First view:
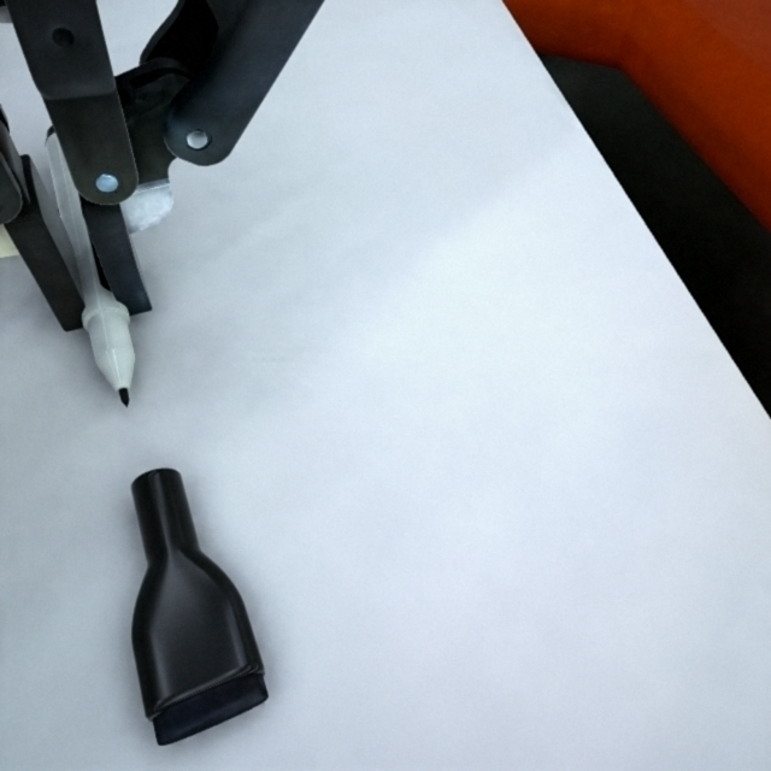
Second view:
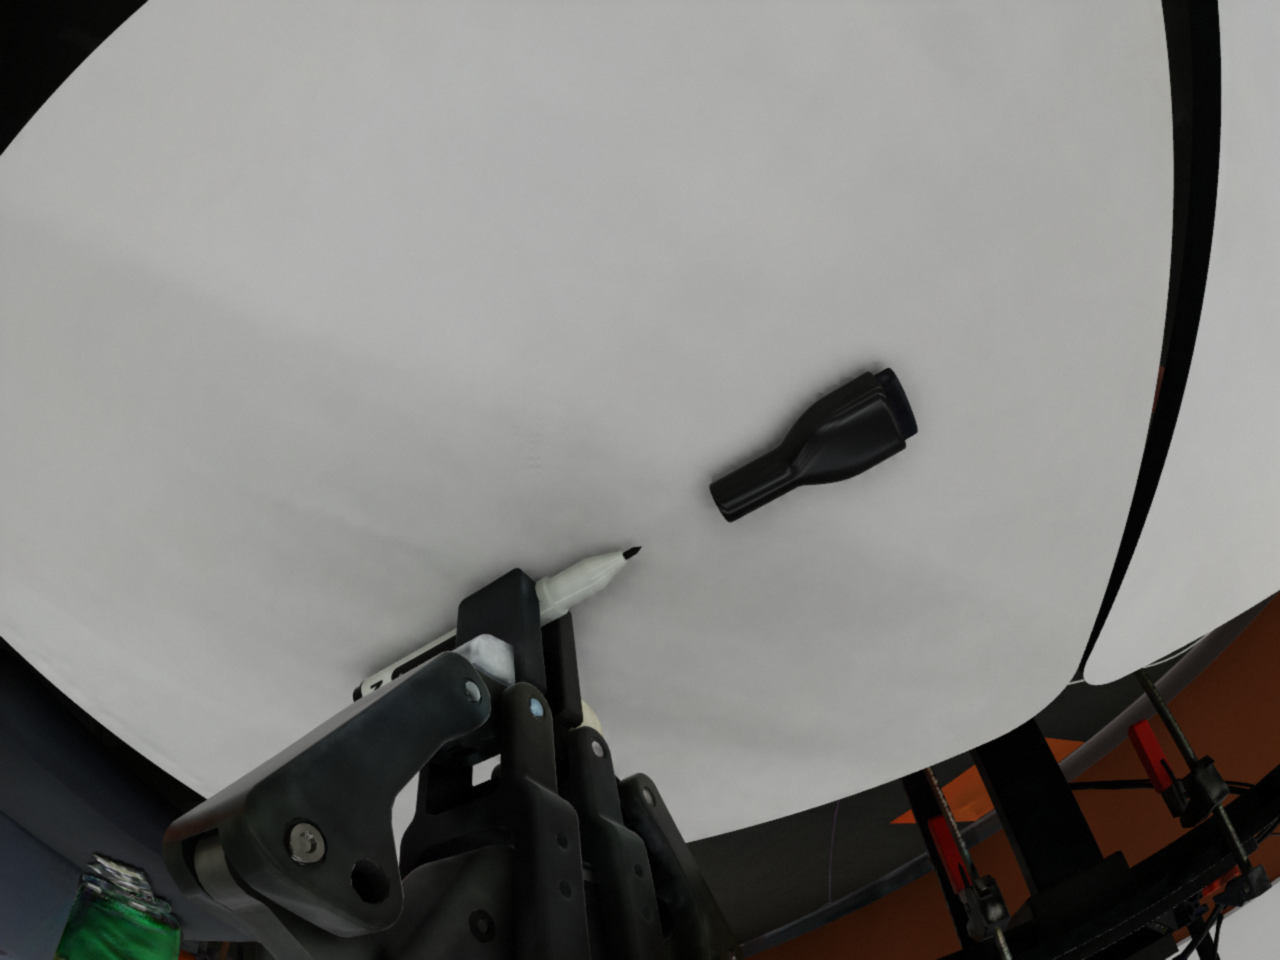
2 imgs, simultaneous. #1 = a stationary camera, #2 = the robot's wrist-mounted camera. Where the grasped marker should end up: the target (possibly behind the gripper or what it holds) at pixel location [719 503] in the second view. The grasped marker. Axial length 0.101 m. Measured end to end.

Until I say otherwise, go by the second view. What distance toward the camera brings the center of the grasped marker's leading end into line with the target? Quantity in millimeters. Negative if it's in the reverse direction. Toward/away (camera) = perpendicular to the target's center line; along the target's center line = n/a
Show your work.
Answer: The second view: leading end at x=642, y=546, target at x=719, y=503
The first view: leading end at x=127, y=407, target at x=156, y=480
Let g be the gap along the axis, d the offset away from the second view's camera, and s the offset downward in the second view
s ≈ 0.2 mm
In the second view it looks 21.1 mm out along the axis: 0.99 g - 0.16 d = 21.1
In the first view it looks -2.3 mm across the axis (right is positive): -0.56 d - 0.83 s = -2.3
Solving: g = 21.9 mm, d = 3.8 mm
Answer: 3.8
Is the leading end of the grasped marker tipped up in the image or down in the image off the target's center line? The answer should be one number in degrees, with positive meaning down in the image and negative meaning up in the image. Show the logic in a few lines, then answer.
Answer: Leading end at x=642, y=546
20 mm back along its center line: x=574, y=584
If it were straight, that would be at x=574, y=581
The difference has a component of 2.7 px down in the image
At about 4.02 px/mm, that's 2.7 / 4.02 = 0.7 mm
Its back end leans asin(0.7 / 20) = 2° that way, so its leading end points up in the image
Answer: -2
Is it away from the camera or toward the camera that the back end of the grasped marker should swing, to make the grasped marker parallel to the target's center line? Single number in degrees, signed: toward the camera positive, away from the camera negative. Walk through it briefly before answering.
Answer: Leading end at x=642, y=546
20 mm back along its center line: x=574, y=584
If it were straight, that would be at x=574, y=581
The difference has a component of 1.4 px toward the camera
At about 1.64 px/mm, that's 1.4 / 1.64 = 0.9 mm
Its back end leans asin(0.9 / 20) = 3° that way, so its leading end points away from the camera
Answer: -3
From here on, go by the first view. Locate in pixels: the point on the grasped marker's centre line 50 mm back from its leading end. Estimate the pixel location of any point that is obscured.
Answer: x=90, y=253
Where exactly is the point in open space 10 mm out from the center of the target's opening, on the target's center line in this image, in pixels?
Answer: x=146, y=441
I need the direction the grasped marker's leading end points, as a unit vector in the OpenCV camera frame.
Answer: [0.39, 0.80, -0.46]
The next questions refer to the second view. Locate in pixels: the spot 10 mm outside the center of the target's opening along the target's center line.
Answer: x=681, y=524
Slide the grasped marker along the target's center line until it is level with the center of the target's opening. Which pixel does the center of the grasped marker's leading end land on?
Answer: x=722, y=503
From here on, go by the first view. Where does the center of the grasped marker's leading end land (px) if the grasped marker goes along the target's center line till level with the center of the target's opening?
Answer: x=146, y=490
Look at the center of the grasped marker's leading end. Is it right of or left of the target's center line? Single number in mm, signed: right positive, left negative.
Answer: -2.3
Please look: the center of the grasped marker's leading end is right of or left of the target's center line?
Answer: left
